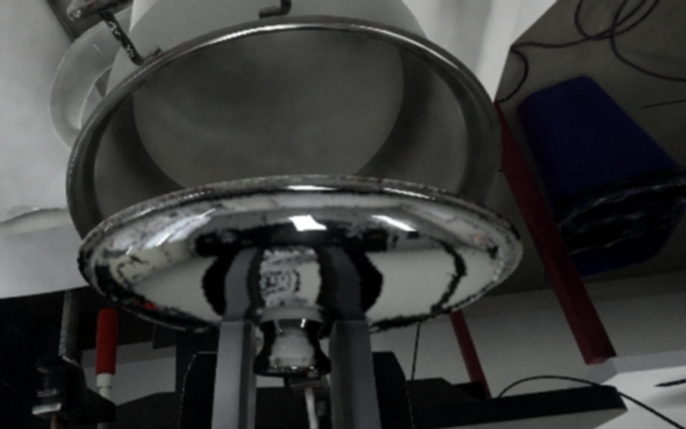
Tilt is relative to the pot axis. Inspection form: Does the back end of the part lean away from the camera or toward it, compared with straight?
The back end leans 12.5° away from the camera.
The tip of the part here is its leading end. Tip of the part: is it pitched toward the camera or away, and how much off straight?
Toward, 12.5°
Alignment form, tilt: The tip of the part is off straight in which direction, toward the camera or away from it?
The tip is off straight by 12.5° toward the camera.
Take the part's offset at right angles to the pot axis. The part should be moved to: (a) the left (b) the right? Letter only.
a
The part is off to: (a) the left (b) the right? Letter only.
b
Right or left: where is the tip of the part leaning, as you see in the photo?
right
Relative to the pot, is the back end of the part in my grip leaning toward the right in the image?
No
